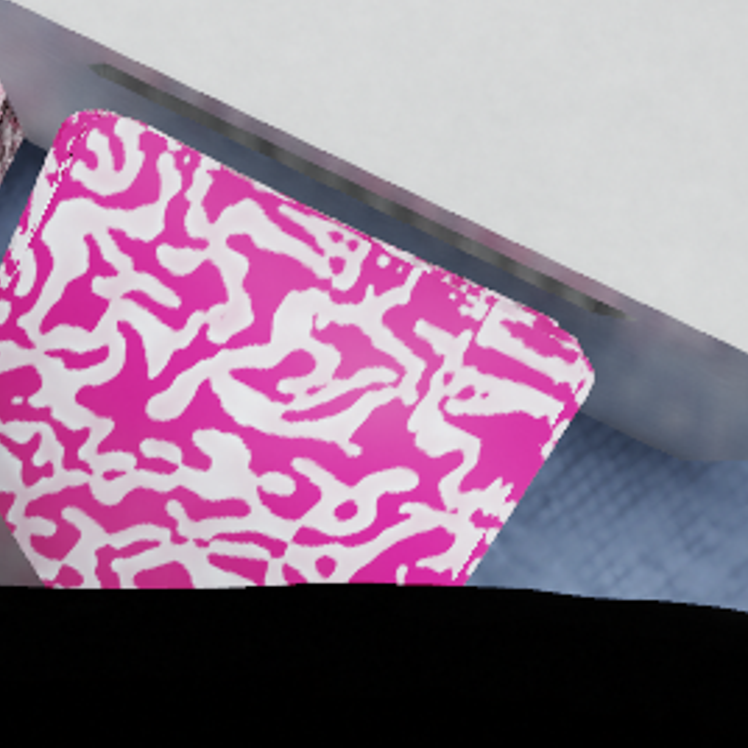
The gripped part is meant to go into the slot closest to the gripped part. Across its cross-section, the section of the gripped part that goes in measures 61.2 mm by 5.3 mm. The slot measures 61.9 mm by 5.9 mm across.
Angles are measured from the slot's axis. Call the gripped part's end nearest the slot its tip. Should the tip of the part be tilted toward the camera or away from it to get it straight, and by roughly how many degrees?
Away from the camera, 21°
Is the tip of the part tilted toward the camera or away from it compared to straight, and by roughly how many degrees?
Toward the camera, 21°
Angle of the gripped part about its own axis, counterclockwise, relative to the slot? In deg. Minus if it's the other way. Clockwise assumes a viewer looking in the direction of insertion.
-7
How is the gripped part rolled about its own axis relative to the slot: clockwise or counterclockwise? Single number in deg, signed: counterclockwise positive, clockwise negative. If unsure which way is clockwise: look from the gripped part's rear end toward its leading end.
-7
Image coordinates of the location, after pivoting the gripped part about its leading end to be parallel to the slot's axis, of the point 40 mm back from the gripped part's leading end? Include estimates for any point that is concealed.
[169, 569]
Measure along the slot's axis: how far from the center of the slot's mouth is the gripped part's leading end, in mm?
3 mm
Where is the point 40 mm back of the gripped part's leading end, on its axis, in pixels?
[176, 533]
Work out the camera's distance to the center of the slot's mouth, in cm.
13.4 cm
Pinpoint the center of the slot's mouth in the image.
[352, 189]
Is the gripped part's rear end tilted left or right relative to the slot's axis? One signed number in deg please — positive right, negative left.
-1
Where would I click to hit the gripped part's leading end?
[343, 217]
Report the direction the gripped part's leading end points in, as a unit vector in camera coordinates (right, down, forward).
[0.42, -0.87, -0.25]
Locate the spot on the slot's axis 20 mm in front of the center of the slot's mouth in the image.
[266, 362]
